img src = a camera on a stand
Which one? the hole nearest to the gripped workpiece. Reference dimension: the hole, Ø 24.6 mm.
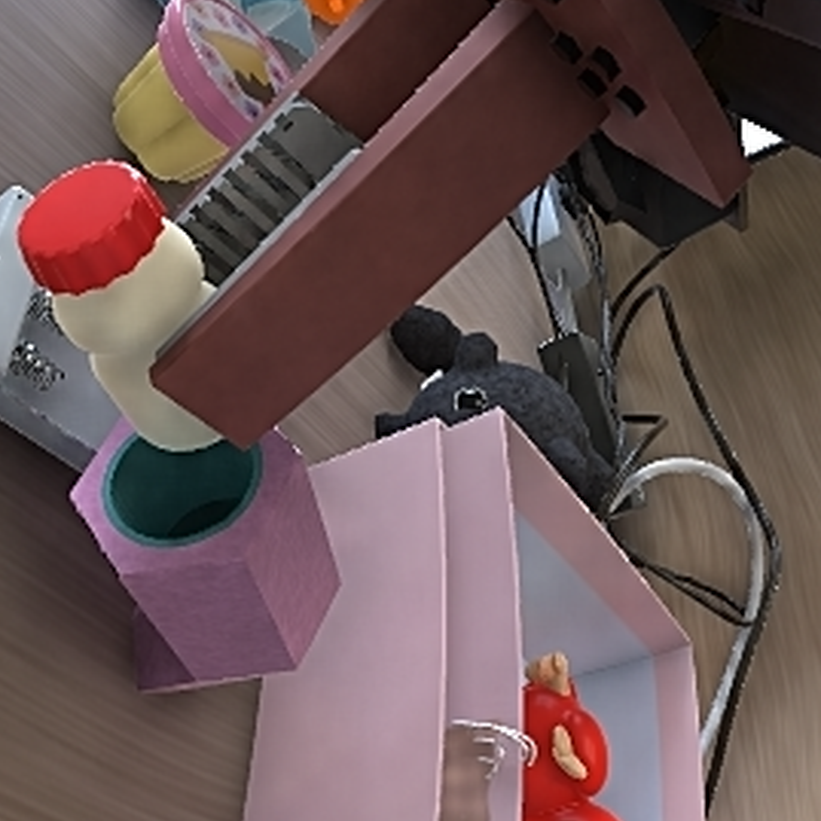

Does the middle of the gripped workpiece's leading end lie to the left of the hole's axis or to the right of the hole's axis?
Right
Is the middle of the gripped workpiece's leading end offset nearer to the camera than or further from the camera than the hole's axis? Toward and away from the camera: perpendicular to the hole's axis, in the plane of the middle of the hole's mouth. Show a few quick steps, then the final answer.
Leading end at [198, 398], hole at [180, 475]
Gap along the axis ≈ 3.9 mm
Pushed straight in, it lands at [204, 412]
Its miss has a component of 45.6 px further from the camera
Scale that way ≈ 4.57 px/mm
Offset = 45.6 / 4.57 = 10.0 mm
=> Further
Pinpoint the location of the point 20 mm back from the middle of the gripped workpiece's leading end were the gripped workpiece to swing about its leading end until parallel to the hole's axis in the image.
[161, 317]
